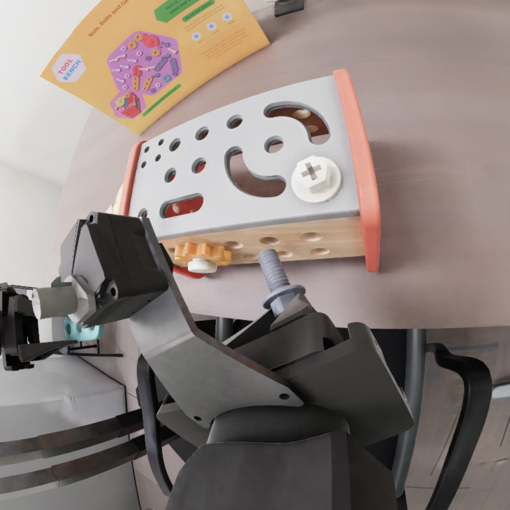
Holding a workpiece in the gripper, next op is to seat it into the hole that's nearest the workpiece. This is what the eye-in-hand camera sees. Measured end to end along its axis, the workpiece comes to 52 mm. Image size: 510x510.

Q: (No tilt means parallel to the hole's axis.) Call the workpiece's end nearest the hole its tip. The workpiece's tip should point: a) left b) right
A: b
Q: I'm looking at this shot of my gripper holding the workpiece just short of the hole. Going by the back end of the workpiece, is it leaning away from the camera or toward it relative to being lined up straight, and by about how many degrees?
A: Toward the camera, 15°
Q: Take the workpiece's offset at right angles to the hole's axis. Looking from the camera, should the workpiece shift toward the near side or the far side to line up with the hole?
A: Far side
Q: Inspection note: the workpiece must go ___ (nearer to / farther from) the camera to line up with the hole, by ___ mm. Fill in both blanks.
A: Farther from, 3.8 mm
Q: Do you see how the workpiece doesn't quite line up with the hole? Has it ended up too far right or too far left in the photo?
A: It's ended up too far left.
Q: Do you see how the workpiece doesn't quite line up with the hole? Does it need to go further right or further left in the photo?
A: It needs to go further right.
